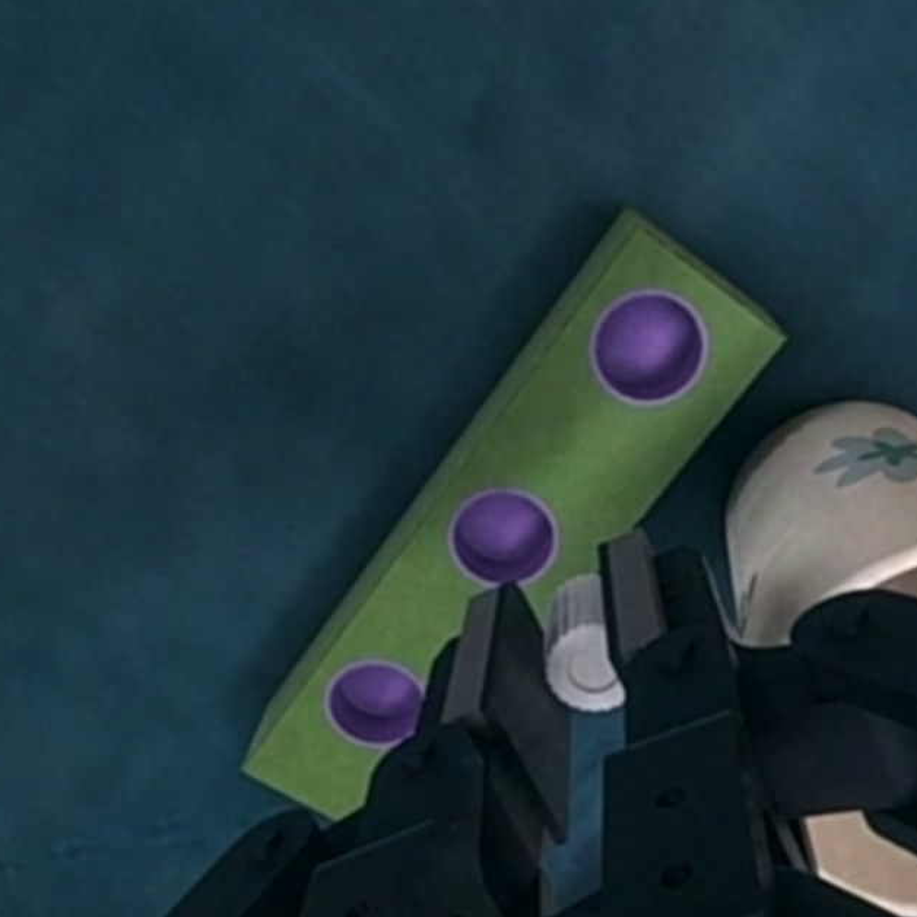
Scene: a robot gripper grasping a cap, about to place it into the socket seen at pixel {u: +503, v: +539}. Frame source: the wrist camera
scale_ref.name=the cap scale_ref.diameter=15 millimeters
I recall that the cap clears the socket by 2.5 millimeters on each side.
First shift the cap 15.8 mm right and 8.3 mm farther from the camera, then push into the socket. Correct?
No. That move goes the wrong way. Tilt the cap's tail end 4° farther from the camera, pivoting on its leading end. Move the cap 15.8 mm left and 8.3 mm farther from the camera. Then slide it straight in.

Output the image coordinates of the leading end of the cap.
[592, 616]

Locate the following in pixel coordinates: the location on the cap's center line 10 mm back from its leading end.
[593, 644]

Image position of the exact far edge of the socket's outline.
[504, 584]

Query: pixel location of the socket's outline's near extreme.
[502, 492]

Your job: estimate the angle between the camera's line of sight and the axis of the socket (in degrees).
25

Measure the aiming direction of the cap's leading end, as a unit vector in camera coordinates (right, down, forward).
[-0.01, -0.35, 0.94]

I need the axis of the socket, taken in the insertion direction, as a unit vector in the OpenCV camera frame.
[-0.04, -0.41, 0.91]

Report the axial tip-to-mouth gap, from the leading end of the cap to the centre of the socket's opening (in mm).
47.4

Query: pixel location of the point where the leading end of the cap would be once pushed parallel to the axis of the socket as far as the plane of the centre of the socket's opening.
[582, 501]

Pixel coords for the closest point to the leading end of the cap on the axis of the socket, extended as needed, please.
[493, 662]
